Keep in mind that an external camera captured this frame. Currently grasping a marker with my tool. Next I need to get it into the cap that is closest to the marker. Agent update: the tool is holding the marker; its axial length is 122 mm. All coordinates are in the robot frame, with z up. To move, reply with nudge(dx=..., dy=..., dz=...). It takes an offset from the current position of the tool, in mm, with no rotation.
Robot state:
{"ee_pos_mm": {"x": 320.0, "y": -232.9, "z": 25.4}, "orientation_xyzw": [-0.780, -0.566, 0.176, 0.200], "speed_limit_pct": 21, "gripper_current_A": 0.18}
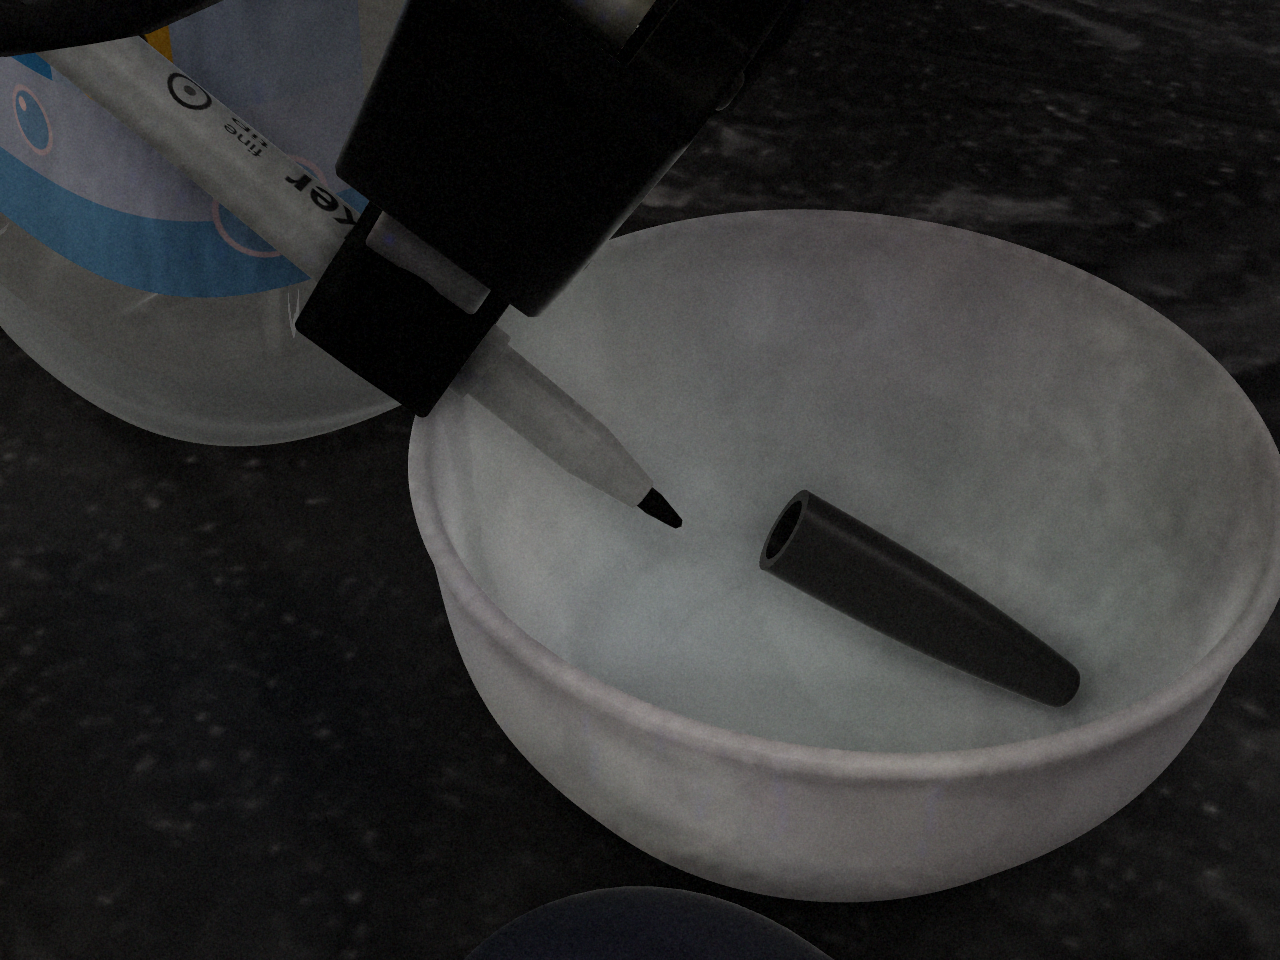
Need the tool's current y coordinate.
-232.9 mm
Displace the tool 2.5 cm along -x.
nudge(dx=-25.0, dy=0.0, dz=0.0)
